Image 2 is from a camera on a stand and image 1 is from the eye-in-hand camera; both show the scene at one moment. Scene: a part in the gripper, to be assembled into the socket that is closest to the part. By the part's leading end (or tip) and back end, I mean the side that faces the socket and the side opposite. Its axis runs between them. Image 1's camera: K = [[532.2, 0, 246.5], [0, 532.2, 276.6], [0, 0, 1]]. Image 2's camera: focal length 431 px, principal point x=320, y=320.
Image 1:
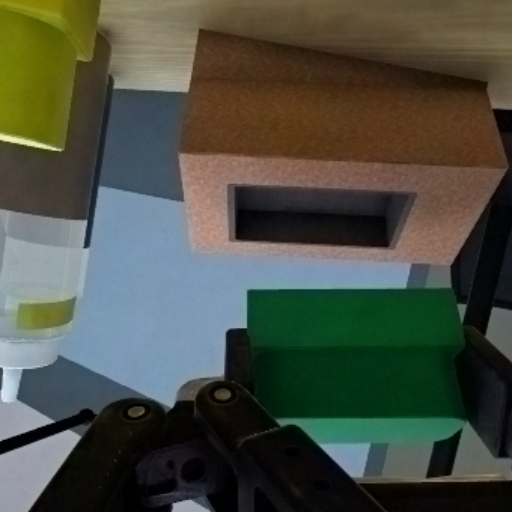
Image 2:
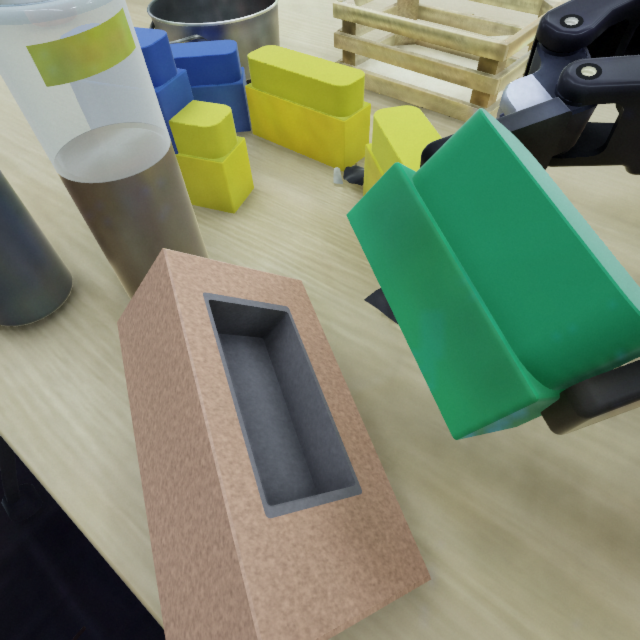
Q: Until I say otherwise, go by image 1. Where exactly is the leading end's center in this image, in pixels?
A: x=343, y=312

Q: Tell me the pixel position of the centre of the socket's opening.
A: x=316, y=218

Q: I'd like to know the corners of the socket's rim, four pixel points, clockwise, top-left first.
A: x=234, y=186, x=409, y=194, x=388, y=247, x=235, y=239

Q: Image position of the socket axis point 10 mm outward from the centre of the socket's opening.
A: x=316, y=239

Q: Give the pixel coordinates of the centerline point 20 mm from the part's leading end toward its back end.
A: x=349, y=370

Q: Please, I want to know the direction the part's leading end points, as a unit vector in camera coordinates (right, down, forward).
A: [-0.01, -0.86, 0.51]

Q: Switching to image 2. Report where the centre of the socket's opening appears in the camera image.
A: x=279, y=389

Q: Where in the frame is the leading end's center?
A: x=429, y=316

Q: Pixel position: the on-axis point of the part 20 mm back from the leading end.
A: x=494, y=269

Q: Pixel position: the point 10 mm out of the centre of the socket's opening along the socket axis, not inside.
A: x=299, y=372

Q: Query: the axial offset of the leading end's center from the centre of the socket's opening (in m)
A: 0.0487

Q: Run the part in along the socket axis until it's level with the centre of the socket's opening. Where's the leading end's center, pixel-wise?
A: x=315, y=407

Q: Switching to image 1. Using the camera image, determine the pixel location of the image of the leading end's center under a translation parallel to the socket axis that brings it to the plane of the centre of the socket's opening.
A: x=337, y=199

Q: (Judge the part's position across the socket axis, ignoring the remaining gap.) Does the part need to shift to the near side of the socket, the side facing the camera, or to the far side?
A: far

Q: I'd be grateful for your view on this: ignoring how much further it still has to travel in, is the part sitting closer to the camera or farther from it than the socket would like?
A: closer

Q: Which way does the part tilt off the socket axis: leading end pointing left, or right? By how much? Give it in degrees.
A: 3° left

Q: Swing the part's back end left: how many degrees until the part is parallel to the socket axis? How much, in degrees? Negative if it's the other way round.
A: 3

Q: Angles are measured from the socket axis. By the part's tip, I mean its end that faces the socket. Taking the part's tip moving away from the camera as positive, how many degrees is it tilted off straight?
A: -3°

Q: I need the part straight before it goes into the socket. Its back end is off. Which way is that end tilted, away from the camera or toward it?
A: Away from the camera.

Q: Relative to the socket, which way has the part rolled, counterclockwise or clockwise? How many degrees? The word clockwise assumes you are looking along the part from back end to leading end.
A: 1° counterclockwise

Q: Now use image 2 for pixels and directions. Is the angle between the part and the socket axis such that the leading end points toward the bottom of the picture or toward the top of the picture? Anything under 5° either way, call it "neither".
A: neither

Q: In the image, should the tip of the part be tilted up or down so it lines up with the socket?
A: down
